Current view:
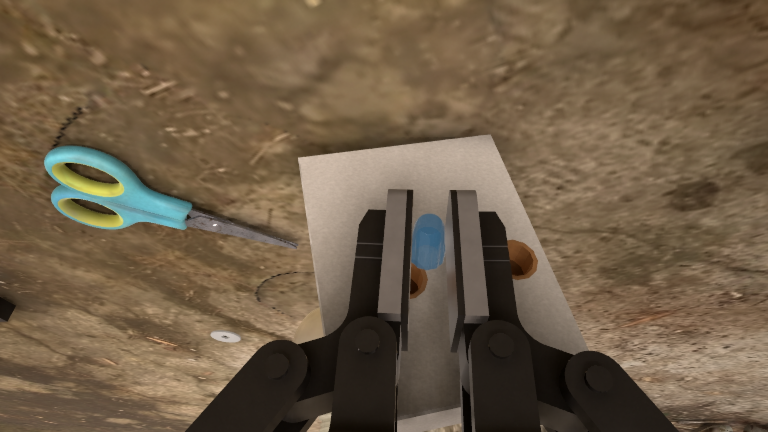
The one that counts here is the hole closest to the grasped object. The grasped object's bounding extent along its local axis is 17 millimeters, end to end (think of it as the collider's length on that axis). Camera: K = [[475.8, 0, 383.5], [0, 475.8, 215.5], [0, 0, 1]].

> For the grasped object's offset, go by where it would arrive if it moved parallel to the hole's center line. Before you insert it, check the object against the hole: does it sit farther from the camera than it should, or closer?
Farther
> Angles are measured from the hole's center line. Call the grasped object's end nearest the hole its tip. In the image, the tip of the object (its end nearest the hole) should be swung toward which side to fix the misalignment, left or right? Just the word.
left
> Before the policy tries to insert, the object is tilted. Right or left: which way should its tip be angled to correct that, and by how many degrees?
Left, 5 degrees
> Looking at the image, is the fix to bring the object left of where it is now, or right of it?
The fix is to bring it left.
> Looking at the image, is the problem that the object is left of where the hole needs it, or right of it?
It's right of it.
